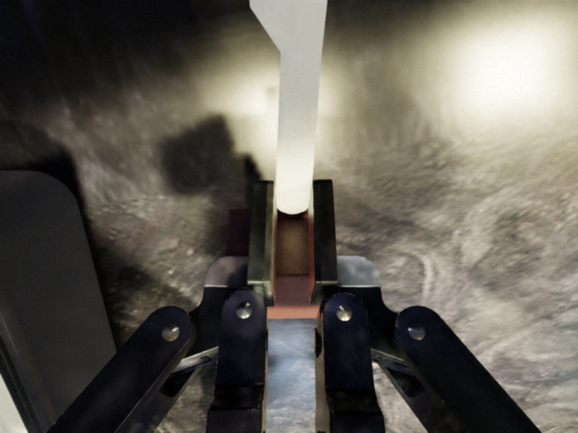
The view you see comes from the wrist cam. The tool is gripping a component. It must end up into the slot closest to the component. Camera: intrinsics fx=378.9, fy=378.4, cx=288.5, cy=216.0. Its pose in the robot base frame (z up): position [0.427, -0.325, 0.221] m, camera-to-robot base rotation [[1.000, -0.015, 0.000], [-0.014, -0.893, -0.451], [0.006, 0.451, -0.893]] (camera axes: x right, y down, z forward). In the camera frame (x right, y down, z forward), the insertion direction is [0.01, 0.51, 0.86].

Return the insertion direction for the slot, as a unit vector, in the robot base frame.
[0.00, -0.84, -0.54]
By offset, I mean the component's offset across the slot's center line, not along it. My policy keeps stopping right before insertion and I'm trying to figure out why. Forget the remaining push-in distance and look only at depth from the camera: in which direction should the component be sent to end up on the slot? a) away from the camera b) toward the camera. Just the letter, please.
a
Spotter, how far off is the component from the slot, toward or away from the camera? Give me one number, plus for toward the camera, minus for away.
+0.7 mm
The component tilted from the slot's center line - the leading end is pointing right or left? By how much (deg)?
0°
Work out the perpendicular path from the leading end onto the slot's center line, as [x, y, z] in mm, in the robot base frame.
[2.0, 0.4, -0.6]
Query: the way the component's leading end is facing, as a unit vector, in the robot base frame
[0.00, -0.84, -0.54]
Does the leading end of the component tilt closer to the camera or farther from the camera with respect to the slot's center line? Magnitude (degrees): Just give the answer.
1° farther
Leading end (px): [293, 212]
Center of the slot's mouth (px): [298, 217]
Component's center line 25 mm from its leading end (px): [293, 172]
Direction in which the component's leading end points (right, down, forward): [0.00, 0.50, 0.86]
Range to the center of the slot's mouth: 14.6 cm
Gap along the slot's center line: 4.9 mm
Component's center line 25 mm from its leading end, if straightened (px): [293, 171]
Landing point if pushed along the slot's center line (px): [293, 219]
